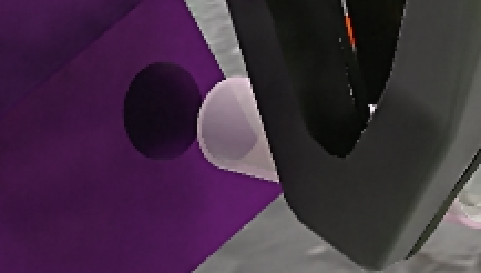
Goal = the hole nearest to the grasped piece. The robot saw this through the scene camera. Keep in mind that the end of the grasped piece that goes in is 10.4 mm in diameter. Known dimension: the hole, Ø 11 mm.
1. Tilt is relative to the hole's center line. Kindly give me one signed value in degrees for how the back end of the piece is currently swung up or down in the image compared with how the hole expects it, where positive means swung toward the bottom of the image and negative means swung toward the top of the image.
+6°
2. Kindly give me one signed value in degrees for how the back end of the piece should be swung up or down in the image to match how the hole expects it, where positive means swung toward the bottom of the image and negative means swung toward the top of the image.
-6°
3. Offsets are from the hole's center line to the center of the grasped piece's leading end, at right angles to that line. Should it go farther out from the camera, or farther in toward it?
Farther in toward the camera, 3.2 mm.
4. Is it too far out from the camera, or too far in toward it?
Too far out from the camera, 3.2 mm.
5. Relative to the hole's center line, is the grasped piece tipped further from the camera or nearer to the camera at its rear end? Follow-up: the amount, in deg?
Further, 4°
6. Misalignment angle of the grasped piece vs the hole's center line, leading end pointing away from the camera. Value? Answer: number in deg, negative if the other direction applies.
-4
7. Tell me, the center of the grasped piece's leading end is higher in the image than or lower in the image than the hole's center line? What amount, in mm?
Lower, 0.8 mm
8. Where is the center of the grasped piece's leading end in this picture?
[232, 122]
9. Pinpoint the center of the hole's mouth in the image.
[163, 111]
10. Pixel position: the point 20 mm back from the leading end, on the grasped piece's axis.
[353, 150]
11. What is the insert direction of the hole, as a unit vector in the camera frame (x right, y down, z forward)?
[-0.64, -0.01, 0.77]
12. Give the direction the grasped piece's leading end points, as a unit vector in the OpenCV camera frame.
[-0.67, -0.12, 0.73]
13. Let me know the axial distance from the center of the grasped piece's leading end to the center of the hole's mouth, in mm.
8.5 mm
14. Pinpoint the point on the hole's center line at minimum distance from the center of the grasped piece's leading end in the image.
[209, 113]
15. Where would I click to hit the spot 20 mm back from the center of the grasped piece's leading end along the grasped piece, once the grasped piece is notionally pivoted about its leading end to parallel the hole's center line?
[345, 129]
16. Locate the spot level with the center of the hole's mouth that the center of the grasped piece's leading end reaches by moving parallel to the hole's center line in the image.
[185, 119]
